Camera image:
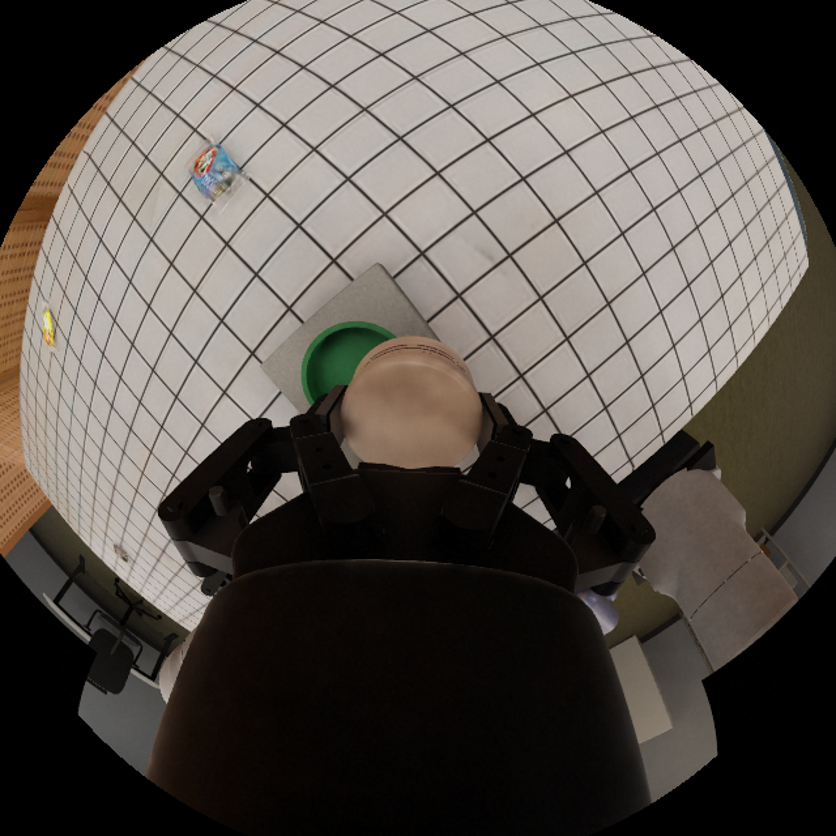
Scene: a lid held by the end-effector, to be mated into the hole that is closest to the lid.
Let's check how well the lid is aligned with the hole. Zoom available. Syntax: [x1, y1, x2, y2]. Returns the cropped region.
[220, 200, 570, 550]
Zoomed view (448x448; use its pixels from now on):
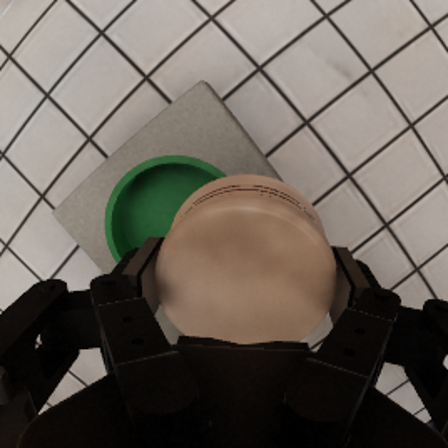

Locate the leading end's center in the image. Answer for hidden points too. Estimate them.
(247, 249)

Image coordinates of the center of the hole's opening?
(175, 230)

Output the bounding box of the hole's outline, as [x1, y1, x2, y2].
[111, 163, 243, 291]

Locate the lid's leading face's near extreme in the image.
(272, 177)

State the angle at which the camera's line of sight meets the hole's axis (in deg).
20.8°

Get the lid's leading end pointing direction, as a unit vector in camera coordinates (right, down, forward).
[0.01, -0.52, 0.85]

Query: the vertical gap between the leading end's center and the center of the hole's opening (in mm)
30 mm

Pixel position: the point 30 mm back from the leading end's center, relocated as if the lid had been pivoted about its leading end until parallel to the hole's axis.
(247, 281)

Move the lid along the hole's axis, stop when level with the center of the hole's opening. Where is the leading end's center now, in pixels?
(247, 227)

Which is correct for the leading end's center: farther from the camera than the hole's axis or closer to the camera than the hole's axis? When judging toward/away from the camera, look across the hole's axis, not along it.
Closer

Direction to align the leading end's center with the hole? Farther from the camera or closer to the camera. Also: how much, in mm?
Farther, 12 mm

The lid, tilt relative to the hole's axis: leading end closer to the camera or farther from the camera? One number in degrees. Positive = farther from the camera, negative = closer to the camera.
-6.3

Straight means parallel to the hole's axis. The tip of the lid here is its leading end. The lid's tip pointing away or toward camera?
toward

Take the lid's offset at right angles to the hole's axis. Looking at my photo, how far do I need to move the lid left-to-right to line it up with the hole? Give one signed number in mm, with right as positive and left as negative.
-33 mm

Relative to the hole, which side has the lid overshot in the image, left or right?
Right
